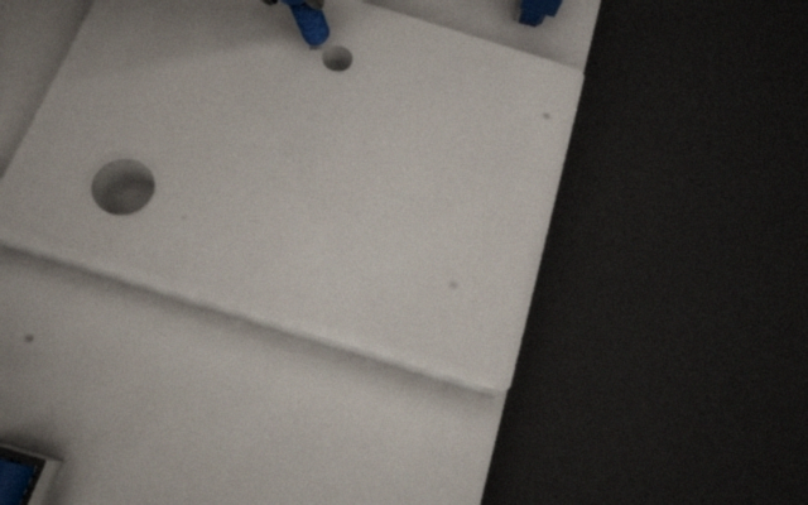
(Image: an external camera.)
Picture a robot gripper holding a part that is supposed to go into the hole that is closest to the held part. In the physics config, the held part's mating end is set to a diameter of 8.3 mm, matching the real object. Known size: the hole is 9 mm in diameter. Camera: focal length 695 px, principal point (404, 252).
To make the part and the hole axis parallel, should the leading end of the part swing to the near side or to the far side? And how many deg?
far side, 5°
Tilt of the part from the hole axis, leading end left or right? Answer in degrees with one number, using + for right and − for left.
15
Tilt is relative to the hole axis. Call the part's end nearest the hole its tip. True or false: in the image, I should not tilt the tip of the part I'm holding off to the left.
False
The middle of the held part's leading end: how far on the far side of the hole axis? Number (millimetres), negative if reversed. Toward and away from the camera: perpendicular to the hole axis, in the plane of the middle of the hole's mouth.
5.9
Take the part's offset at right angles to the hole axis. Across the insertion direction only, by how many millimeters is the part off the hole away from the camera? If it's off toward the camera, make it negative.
+5.9 mm
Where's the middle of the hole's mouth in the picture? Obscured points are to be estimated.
(337, 58)
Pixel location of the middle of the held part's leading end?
(316, 34)
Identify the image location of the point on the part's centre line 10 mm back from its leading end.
(307, 12)
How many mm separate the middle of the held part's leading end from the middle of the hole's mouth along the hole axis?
3.5 mm
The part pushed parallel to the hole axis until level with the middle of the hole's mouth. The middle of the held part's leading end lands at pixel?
(316, 41)
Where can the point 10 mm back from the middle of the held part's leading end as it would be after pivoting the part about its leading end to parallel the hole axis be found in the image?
(316, 13)
